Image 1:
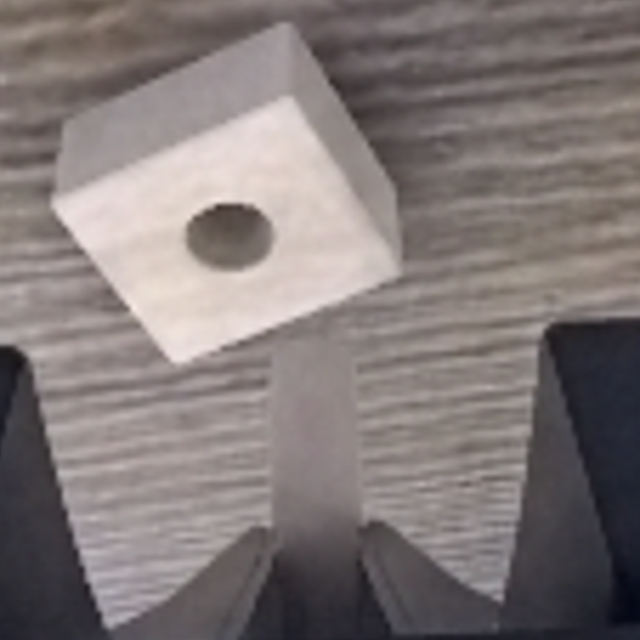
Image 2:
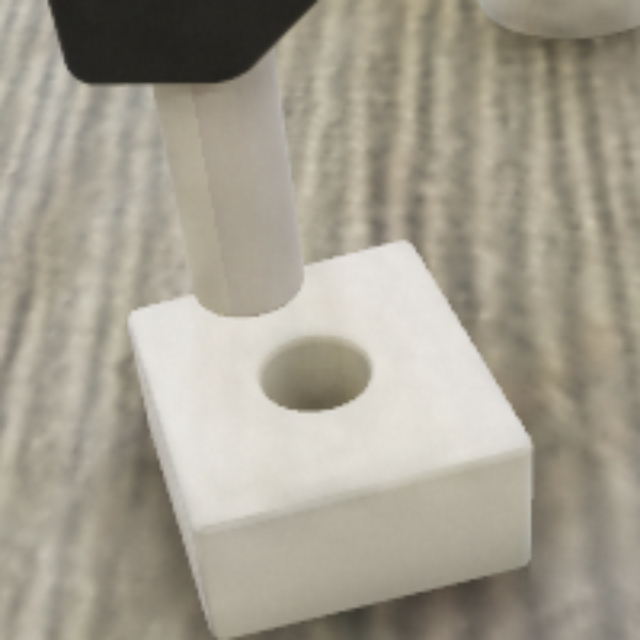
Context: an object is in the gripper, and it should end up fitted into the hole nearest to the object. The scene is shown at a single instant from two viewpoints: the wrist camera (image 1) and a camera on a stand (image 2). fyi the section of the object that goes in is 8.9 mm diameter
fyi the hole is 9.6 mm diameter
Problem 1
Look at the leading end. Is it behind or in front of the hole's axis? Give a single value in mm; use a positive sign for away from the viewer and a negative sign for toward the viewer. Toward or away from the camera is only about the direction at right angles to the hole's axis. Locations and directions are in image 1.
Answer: 2.3

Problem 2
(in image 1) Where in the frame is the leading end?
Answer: x=311, y=362

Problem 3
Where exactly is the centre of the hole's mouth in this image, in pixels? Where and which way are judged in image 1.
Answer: x=230, y=239

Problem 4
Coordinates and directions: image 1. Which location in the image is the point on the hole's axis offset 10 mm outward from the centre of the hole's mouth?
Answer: x=229, y=303

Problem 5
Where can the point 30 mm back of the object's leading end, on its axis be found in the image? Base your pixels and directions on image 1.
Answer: x=317, y=619

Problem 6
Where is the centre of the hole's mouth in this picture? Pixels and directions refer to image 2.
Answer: x=314, y=370

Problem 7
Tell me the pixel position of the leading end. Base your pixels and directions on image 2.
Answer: x=248, y=286

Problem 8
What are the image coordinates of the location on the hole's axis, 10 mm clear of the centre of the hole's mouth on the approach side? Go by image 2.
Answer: x=305, y=282

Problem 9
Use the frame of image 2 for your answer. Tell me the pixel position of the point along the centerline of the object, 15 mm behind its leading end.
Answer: x=224, y=124

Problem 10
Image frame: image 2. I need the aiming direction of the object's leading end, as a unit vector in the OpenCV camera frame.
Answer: [0.23, 0.74, 0.63]

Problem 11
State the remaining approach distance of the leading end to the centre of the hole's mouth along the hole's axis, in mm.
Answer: 16.4 mm

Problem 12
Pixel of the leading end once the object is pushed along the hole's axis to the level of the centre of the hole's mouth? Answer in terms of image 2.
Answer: x=269, y=434

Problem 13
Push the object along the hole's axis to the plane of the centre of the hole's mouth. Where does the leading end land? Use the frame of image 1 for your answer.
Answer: x=306, y=253

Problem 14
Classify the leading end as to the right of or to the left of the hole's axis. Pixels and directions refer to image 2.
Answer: left

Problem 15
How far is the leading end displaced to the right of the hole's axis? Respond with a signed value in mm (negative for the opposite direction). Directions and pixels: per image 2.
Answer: -4.5
